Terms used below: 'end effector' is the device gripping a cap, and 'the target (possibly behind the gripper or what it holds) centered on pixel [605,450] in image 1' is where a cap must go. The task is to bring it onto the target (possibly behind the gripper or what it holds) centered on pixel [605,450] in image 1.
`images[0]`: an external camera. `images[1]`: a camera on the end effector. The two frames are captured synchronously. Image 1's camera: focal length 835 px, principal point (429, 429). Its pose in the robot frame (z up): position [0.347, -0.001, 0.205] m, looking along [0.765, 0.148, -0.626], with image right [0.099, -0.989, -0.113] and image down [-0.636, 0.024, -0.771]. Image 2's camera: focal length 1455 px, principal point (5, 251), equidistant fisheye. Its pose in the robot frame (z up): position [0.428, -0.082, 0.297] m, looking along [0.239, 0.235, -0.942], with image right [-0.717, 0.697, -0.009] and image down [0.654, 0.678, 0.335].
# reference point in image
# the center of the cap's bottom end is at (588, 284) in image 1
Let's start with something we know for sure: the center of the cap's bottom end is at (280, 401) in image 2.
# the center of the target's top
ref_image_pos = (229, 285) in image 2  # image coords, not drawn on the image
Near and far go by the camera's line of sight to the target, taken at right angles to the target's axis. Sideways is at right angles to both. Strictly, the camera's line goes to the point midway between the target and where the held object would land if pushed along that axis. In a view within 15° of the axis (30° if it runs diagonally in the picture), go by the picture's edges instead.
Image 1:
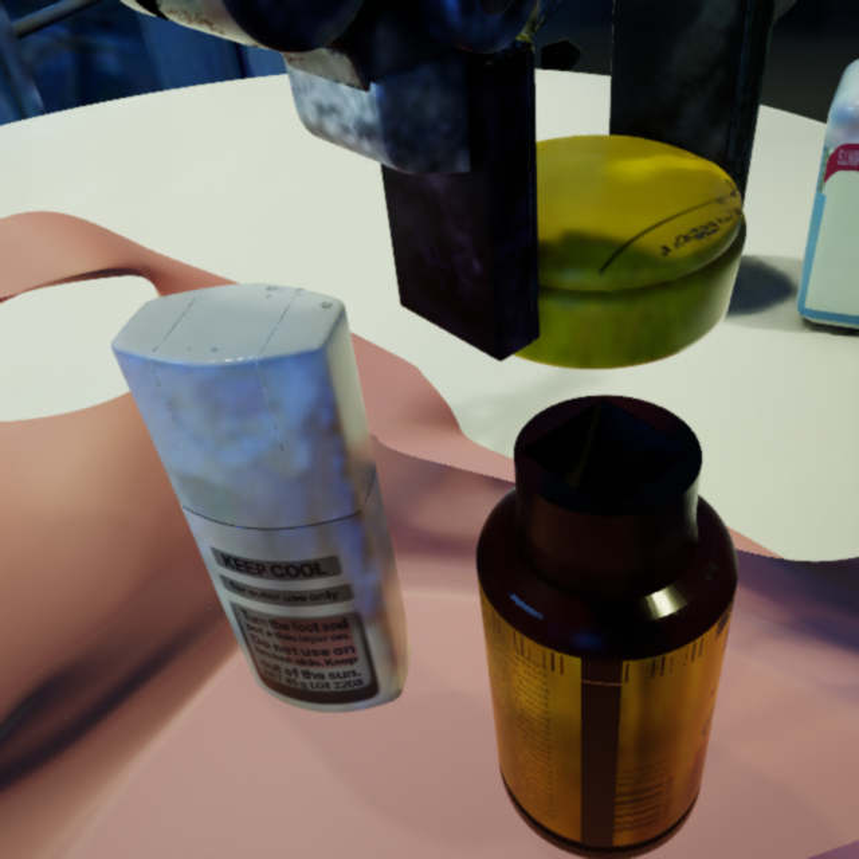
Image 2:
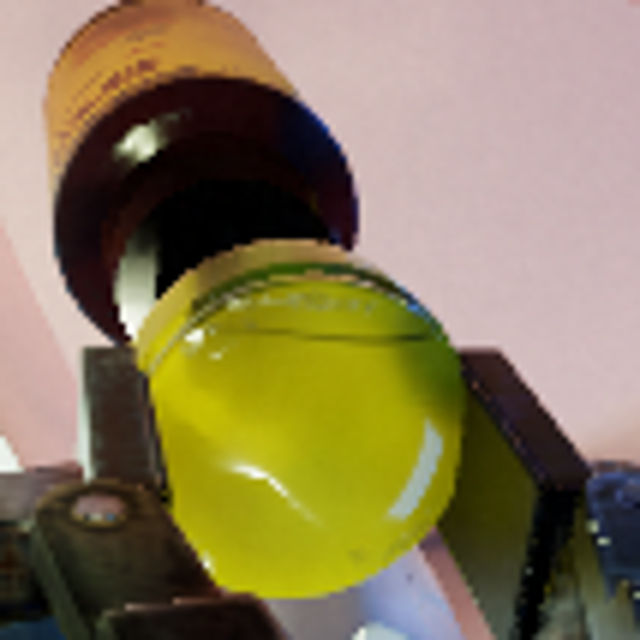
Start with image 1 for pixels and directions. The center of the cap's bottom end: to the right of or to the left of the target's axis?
left
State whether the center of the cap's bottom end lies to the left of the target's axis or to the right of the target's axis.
left
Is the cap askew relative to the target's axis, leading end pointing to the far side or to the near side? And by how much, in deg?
3.5° to the far side
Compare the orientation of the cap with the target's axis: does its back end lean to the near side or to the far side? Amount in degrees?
3.5° to the near side
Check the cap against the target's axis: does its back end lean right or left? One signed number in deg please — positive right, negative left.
2.3
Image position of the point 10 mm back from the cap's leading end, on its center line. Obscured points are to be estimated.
(591, 223)
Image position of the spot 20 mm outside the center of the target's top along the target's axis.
(608, 354)
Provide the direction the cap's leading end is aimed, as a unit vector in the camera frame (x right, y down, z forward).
[0.08, 0.73, 0.68]
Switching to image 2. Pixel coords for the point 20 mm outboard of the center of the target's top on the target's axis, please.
(250, 341)
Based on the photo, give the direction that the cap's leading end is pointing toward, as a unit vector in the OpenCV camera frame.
[-0.01, -0.27, 0.96]
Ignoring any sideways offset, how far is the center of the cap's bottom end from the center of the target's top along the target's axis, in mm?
33 mm
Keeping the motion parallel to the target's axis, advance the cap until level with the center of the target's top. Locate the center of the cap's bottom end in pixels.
(242, 301)
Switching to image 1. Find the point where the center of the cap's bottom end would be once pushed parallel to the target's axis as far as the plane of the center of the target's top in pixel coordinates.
(587, 450)
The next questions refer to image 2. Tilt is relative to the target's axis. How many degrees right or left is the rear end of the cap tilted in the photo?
2.6° right.
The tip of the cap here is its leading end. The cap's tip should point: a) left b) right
b
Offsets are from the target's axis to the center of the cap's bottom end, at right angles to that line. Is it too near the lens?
No
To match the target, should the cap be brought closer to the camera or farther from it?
Closer
